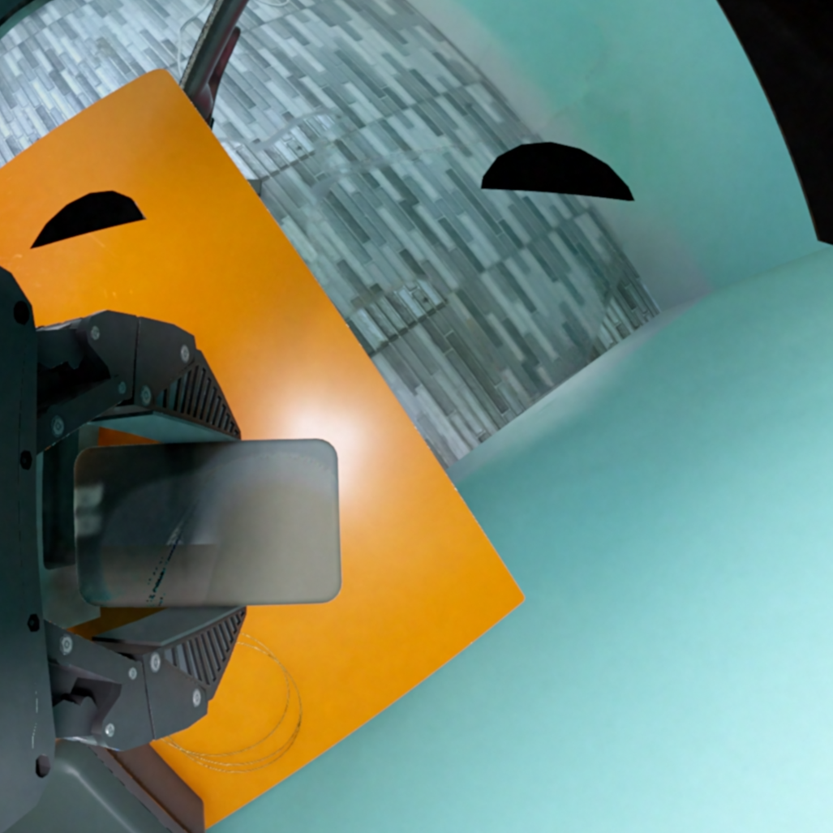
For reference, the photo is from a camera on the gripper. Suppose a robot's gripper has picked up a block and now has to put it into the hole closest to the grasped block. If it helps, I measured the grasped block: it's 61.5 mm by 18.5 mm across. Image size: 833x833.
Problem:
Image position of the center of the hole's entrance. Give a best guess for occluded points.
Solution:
(60, 487)
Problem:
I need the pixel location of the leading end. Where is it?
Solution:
(81, 527)
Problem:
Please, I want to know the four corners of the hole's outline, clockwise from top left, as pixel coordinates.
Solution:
(46, 404), (80, 411), (78, 564), (43, 571)
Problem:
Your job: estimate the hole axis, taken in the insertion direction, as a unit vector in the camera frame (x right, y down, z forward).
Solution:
[-1.00, -0.03, 0.08]
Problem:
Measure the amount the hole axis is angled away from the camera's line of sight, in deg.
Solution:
47
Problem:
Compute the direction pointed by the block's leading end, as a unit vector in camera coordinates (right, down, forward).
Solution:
[-0.98, 0.03, -0.19]
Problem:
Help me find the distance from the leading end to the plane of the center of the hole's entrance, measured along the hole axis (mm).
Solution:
13
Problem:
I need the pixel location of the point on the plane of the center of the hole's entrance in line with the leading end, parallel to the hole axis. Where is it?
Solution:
(58, 525)
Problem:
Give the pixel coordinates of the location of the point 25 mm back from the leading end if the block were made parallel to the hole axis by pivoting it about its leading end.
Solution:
(129, 530)
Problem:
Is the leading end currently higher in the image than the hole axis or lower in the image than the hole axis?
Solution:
lower
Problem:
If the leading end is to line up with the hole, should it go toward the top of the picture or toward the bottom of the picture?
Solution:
up
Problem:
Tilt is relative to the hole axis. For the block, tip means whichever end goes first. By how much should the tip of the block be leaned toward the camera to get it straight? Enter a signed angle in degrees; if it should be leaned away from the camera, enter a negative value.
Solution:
-15°
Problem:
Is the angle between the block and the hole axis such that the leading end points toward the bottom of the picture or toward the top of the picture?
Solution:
down
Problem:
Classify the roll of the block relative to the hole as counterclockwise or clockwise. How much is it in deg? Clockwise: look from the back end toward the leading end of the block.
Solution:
3 degrees clockwise
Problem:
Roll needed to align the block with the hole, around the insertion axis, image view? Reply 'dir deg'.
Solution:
ccw 3
